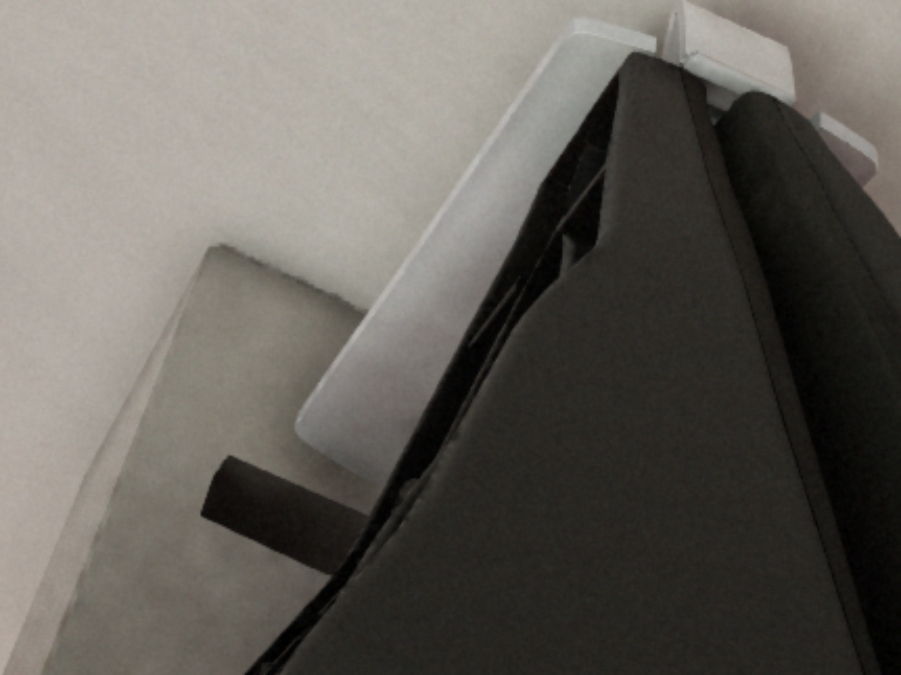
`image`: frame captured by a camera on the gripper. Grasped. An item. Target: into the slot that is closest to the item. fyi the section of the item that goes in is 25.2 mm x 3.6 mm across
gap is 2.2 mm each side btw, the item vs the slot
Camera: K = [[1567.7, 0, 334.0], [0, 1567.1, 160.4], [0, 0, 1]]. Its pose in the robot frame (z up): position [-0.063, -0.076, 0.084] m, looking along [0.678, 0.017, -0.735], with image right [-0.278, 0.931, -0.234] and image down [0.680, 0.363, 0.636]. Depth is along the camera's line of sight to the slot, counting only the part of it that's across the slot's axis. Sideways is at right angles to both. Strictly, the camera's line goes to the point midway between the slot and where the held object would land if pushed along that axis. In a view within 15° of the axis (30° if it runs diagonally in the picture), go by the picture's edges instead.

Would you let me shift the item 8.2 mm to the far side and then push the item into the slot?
No. That move goes the wrong way. Swing the item's back end 3° to the far side, pivoting on its leading end. Twist it 2° clockwise, as seen from its back end. Shift the item 8.2 mm to the near side. Then slide it straight in.

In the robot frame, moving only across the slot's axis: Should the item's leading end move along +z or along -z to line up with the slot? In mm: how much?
7.7 mm +z

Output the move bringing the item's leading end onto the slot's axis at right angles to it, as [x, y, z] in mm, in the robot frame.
[-0.3, -2.7, 7.7]

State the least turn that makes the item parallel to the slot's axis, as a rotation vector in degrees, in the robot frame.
[0, -3, -1]

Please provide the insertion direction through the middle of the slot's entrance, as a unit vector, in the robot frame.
[0.99, -0.11, 0.00]
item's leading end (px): [400, 483]
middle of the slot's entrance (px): [349, 545]
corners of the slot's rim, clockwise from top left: [221, 451], [492, 570], [480, 641], [198, 519]
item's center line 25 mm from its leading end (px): [510, 351]
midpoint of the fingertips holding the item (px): [662, 145]
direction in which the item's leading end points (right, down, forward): [-0.36, 0.61, 0.71]
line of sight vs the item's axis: 37°
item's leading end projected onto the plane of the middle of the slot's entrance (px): [391, 493]
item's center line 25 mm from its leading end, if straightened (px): [515, 342]
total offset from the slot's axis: 8.2 mm
